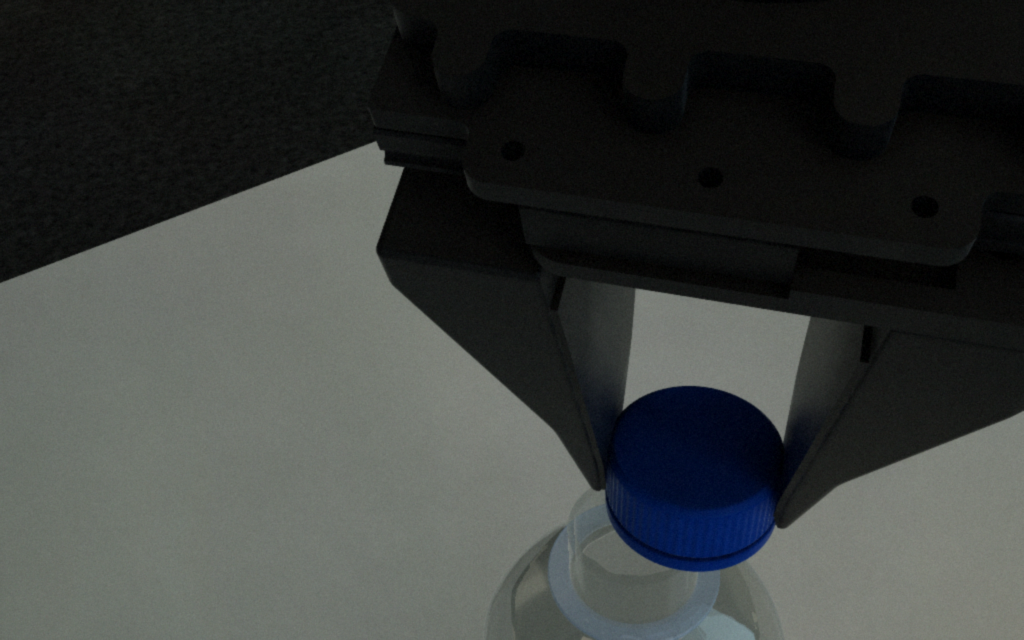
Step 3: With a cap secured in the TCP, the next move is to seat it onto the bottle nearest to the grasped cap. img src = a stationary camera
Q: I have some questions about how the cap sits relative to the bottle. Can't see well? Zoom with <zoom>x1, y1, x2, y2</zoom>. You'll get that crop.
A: <zoom>520, 220, 940, 640</zoom>
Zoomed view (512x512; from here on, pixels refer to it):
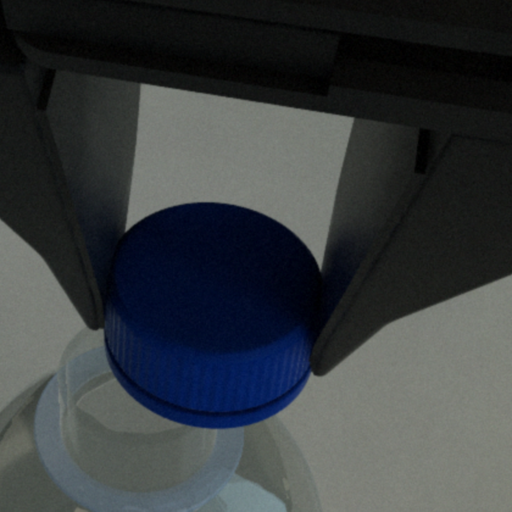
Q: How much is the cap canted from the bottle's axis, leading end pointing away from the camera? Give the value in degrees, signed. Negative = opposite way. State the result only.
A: -1
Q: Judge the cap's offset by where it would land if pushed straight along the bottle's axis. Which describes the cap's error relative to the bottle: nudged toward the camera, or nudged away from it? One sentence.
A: It's nudged away from the camera.
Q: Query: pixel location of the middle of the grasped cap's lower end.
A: (207, 342)
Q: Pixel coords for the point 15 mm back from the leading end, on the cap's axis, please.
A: (214, 274)
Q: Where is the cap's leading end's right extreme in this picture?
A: (313, 351)
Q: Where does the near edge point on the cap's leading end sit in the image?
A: (205, 429)
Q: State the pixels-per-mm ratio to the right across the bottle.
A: 6.9
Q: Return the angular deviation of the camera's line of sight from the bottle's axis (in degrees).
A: 36°
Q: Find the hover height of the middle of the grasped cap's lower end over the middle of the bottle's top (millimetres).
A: 3.9 mm
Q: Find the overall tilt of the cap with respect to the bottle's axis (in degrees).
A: 1°
